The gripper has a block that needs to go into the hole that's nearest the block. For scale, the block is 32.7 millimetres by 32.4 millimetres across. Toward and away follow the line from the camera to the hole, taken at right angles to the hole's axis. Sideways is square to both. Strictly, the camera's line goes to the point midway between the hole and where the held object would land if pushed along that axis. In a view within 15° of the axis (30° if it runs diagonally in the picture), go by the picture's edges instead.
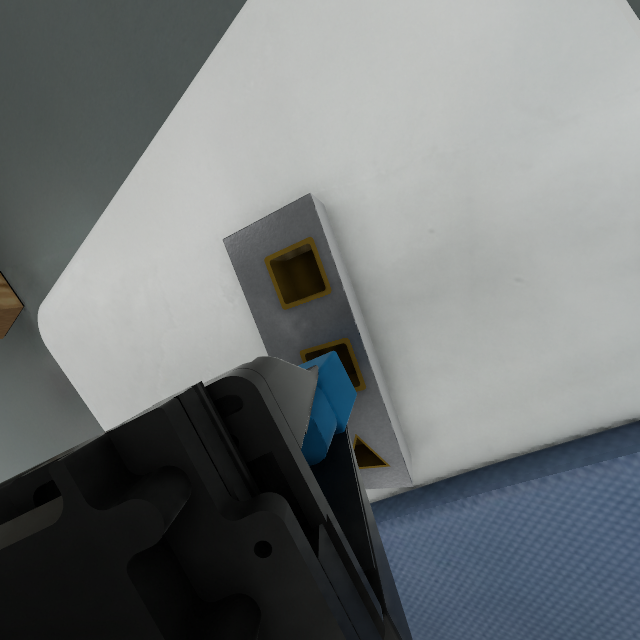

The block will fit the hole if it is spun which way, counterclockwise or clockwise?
clockwise

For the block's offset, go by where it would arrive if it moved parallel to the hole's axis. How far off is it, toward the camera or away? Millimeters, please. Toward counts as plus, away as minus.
+2 mm
